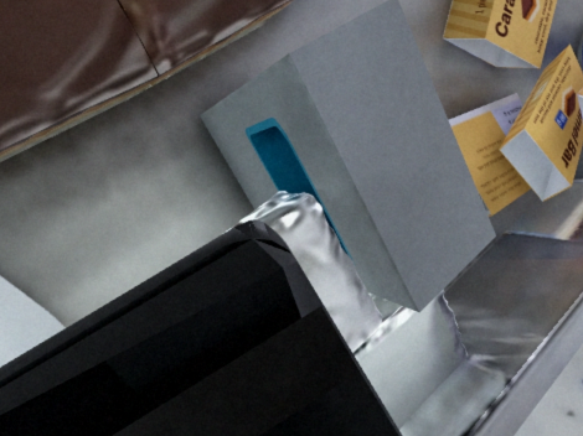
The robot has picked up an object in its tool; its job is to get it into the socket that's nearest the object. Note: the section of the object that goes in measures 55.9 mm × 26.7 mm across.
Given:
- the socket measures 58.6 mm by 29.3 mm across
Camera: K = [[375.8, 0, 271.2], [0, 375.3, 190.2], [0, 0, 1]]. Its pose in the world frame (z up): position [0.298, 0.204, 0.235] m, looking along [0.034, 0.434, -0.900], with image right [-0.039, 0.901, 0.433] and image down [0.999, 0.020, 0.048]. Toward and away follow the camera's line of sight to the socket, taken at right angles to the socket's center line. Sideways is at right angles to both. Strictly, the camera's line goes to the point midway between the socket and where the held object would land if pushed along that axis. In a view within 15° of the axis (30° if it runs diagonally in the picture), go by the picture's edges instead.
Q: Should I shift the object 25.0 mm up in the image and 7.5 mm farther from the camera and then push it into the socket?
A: No. Swing the object's tail end 2° closer to the camera, pivoting on its leading end. Then make that move, and guide it straight in.
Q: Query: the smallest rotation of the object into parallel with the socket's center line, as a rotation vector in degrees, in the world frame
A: [-2, -1, -1]
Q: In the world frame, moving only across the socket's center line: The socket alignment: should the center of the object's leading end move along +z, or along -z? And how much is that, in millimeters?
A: -z, 17.4 mm
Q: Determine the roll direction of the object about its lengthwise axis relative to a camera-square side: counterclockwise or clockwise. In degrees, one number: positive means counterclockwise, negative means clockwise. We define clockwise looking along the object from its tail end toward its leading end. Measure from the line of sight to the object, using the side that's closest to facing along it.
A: -30
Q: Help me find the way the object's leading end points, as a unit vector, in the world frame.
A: [-0.57, 0.82, 0.04]
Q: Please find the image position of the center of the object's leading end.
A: (335, 252)
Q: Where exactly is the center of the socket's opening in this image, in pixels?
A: (298, 196)
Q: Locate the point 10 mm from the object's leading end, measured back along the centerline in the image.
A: (315, 268)
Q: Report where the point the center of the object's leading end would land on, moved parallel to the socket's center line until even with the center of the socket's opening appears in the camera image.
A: (345, 244)
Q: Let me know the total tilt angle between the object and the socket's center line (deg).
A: 2°
